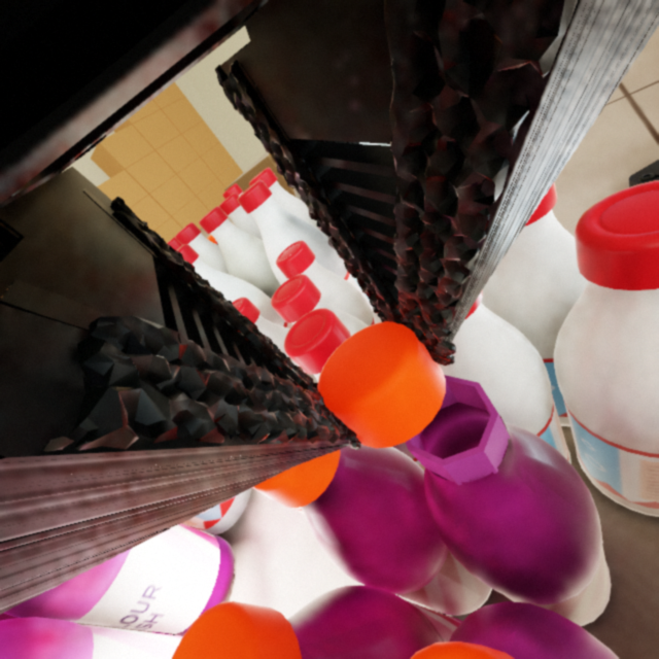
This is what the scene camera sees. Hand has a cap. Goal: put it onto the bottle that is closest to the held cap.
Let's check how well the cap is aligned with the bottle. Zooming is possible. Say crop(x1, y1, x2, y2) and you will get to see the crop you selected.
crop(260, 270, 550, 560)
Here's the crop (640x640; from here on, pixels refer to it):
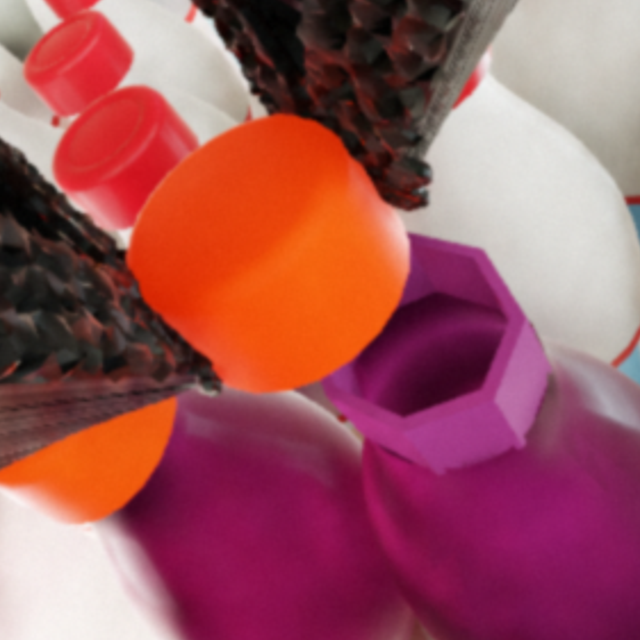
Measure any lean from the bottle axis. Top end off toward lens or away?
away
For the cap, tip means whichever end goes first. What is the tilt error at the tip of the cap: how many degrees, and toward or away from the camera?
8.0° toward the camera
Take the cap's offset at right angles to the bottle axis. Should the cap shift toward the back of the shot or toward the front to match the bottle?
Toward the front
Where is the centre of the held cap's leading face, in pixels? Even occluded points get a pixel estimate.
(290, 279)
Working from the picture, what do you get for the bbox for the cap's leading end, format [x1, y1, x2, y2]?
[189, 187, 409, 393]
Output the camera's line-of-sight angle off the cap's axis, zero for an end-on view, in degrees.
48.7
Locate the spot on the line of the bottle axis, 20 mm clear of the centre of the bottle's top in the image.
(335, 223)
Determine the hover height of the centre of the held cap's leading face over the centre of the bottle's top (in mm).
6
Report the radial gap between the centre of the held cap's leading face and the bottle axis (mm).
12
